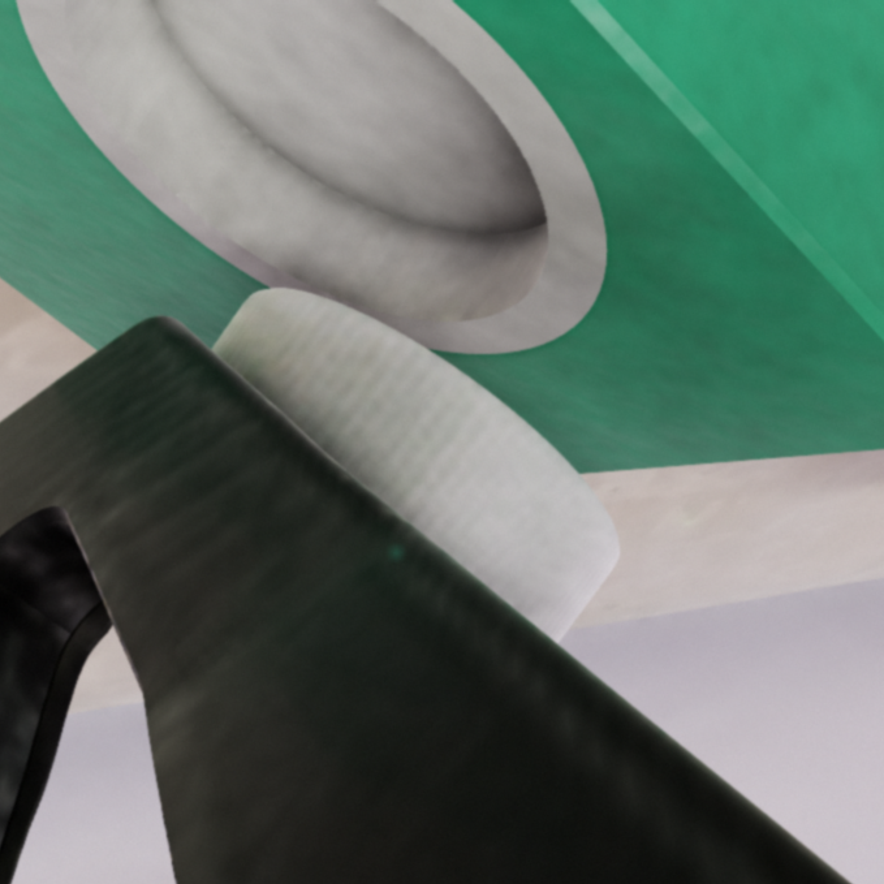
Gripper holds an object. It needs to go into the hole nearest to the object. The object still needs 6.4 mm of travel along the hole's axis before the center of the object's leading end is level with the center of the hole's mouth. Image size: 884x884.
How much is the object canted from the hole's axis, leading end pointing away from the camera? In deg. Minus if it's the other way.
-7
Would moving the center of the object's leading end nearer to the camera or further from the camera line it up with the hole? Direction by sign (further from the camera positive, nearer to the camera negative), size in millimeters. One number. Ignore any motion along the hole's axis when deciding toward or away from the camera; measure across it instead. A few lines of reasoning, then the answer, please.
Leading end at x=429, y=434, hole at x=301, y=151
Gap along the axis ≈ 6.4 mm
Pushed straight in, it lands at x=477, y=347
Its miss has a component of 75.1 px further from the camera
Scale that way ≈ 8.34 px/mm
Offset = 75.1 / 8.34 = 9.0 mm
=> -9.0
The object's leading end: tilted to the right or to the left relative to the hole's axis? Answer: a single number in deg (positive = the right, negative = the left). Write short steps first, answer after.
Leading end at x=429, y=434
10 mm back along its center line: x=330, y=572
If it were straight, that would be at x=349, y=579
The difference has a component of 18.3 px to the left
At about 17.67 px/mm, that's 18.3 / 17.67 = 1.0 mm
Its tail end leans asin(1.0 / 10) = 6° that way, so its leading end points to the right
=> 6
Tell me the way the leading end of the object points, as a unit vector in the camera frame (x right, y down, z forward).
[0.57, -0.79, 0.23]
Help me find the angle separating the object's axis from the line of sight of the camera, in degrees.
74°
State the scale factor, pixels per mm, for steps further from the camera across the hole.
9.7
